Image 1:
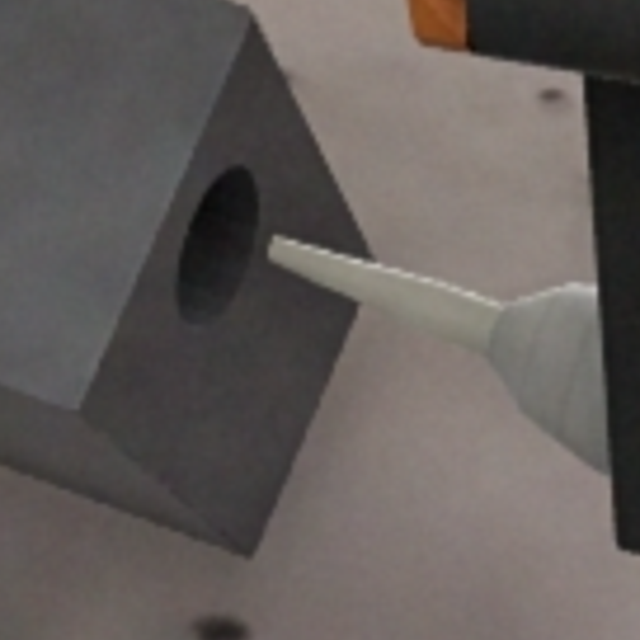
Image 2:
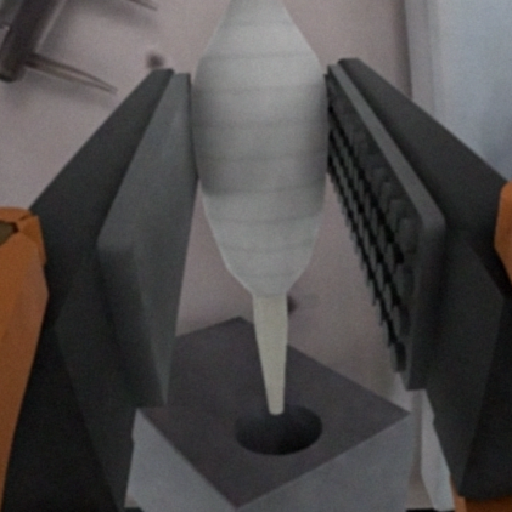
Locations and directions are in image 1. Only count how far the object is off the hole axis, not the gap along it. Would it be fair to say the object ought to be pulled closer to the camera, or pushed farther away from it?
pushed

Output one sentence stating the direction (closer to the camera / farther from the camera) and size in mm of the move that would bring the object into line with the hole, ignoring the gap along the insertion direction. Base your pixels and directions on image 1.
Move it 1.8 mm farther from the camera.

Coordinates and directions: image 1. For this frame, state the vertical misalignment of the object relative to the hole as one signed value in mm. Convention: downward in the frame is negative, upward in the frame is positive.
+2.4 mm
